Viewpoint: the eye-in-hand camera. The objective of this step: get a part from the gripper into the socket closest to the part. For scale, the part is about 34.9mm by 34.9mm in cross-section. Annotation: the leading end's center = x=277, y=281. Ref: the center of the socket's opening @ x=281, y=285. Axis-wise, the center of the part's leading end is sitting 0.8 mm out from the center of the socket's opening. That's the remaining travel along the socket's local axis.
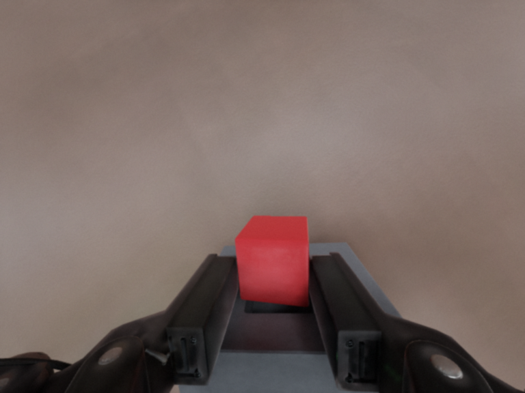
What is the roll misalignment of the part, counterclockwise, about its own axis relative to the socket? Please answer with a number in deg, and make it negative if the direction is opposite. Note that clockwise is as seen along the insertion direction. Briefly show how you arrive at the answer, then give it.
Across its leading end, its midline runs from x=249, y=278 to x=308, y=284
Matched to the socket, that would run from x=248, y=281 to x=307, y=281
So it's rolled about 8° clockwise
Answer: -8

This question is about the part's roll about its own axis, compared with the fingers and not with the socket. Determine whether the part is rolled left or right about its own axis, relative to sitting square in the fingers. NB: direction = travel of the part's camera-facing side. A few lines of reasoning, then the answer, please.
Across its leading end, its midline runs from x=249, y=278 to x=308, y=284
Square in the fingers, that would run from x=248, y=281 to x=307, y=281
So it's rolled about 8° left
Answer: left

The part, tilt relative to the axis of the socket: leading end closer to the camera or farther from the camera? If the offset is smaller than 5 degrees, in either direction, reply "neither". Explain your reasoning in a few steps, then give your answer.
Leading end at x=277, y=281
30 mm back along its center line: x=275, y=233
If it were straight, that would be at x=275, y=234
The difference has a component of 1.0 px farther from the camera
At about 0.83 px/mm, that's 1.0 / 0.83 = 1.2 mm
Its rear end leans asin(1.2 / 30) = 2° that way, so its leading end points closer to the camera
Answer: neither

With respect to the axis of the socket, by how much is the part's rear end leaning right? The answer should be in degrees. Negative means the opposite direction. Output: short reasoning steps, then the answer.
Leading end at x=277, y=281
30 mm back along its center line: x=275, y=233
If it were straight, that would be at x=275, y=234
The difference has a component of 0.5 px right
At about 1.83 px/mm, that's 0.5 / 1.83 = 0.3 mm
Its rear end leans asin(0.3 / 30) = 1° that way, so its leading end points left
Answer: +1

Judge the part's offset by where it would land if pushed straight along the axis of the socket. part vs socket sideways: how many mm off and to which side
1.9 mm, left

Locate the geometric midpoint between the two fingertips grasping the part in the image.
x=272, y=268

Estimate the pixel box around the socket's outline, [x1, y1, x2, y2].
[243, 264, 322, 313]

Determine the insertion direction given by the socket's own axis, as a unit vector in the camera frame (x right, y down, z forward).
[0.07, 0.97, 0.25]

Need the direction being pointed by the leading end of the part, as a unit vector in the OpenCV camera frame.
[0.06, 0.98, 0.21]

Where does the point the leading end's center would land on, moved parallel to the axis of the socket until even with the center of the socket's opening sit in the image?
x=277, y=282
